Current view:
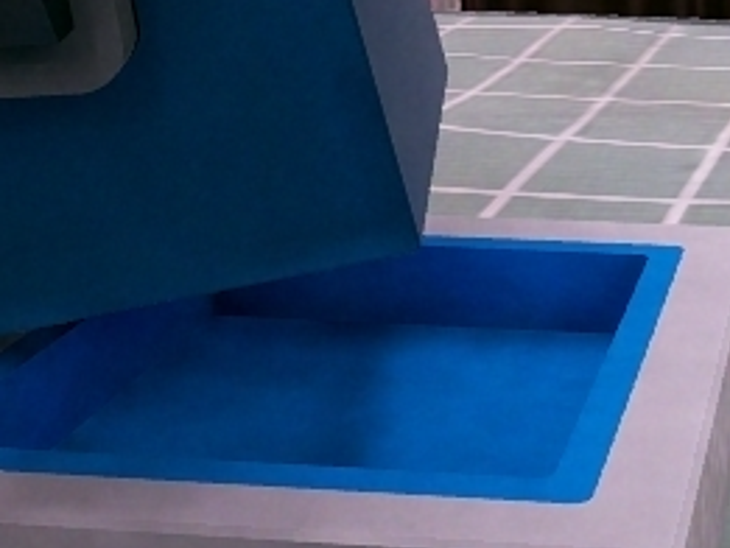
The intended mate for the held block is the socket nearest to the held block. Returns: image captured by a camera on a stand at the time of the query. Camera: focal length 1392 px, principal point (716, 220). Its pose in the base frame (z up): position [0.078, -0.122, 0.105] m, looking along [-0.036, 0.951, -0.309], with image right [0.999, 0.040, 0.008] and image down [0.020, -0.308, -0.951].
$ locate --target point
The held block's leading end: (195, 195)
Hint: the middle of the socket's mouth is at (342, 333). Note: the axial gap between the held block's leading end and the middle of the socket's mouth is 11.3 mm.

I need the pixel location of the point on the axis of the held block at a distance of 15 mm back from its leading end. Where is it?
(156, 86)
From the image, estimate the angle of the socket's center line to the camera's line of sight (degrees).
68.1 degrees
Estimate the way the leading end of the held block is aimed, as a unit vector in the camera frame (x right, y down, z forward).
[0.16, 0.89, 0.43]
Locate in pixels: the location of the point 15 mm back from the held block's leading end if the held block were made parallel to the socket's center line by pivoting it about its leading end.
(182, 80)
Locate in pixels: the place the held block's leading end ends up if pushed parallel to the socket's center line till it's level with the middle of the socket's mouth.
(204, 277)
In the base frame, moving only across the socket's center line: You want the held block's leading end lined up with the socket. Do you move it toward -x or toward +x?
+x
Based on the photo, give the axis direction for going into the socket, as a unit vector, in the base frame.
[0.00, 0.00, -1.00]
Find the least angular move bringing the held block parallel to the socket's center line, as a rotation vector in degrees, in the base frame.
[-8, 9, 0]
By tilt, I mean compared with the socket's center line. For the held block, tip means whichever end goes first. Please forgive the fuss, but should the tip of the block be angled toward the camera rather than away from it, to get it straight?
Yes
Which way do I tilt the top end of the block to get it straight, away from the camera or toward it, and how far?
Away from the camera, 4.1 degrees
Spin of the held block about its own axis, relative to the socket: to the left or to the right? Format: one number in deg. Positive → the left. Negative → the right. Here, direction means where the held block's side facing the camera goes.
-12.3
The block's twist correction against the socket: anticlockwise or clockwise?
The twist correction is clockwise.
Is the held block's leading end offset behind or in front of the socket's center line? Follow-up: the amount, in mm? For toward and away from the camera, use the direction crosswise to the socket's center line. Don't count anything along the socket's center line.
Behind, 25.0 mm
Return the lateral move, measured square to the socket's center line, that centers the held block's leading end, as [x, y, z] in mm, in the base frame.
[23.6, -17.6, 0.0]
